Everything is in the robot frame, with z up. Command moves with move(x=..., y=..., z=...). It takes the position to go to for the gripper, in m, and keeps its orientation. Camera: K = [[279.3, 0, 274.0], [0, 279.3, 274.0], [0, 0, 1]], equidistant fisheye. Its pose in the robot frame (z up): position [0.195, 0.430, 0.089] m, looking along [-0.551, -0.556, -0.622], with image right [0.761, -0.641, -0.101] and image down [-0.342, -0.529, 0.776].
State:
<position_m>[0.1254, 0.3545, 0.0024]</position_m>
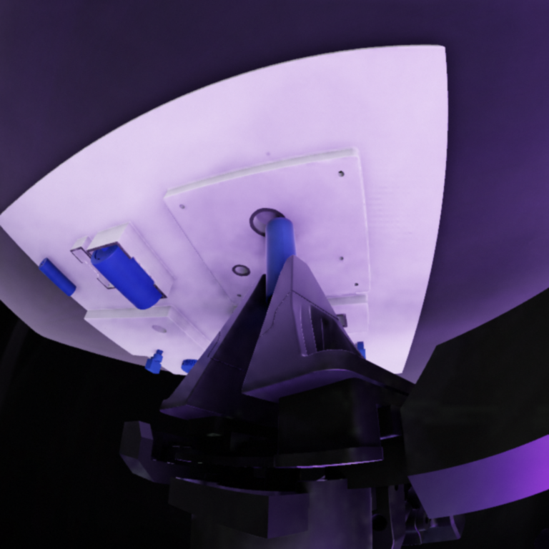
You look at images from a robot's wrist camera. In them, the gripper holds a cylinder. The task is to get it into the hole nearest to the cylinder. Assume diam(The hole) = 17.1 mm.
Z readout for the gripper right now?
0.0024 m

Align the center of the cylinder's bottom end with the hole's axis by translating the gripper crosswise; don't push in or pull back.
move(x=0.1199, y=0.3588, z=0.0024)
